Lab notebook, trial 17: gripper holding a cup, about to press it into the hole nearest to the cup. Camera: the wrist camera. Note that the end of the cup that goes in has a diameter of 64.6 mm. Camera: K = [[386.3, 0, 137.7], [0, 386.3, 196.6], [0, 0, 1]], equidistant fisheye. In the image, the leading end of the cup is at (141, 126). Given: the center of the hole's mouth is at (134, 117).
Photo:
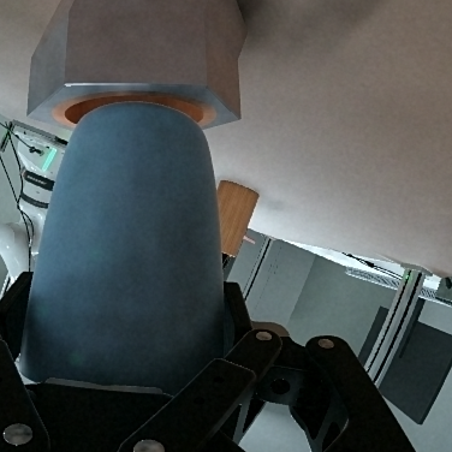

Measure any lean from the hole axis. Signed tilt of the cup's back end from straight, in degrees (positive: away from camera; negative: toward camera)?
-13°

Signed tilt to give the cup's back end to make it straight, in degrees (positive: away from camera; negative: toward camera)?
+13°

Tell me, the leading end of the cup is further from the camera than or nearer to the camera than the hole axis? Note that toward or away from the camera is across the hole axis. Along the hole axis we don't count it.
nearer

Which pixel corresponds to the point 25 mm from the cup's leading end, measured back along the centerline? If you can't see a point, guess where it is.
(136, 179)

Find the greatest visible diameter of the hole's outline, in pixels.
139

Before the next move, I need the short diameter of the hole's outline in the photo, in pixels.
37

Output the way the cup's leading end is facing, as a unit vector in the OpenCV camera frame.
[0.08, -0.96, 0.27]

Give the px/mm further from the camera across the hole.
0.5

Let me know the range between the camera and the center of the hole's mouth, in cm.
18.4 cm

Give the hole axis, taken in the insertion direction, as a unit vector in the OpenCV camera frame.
[0.01, -1.00, 0.06]

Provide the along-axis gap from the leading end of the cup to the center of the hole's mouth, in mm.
7

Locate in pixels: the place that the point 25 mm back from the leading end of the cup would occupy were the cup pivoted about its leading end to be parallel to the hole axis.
(140, 182)

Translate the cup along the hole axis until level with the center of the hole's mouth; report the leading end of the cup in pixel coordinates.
(141, 110)
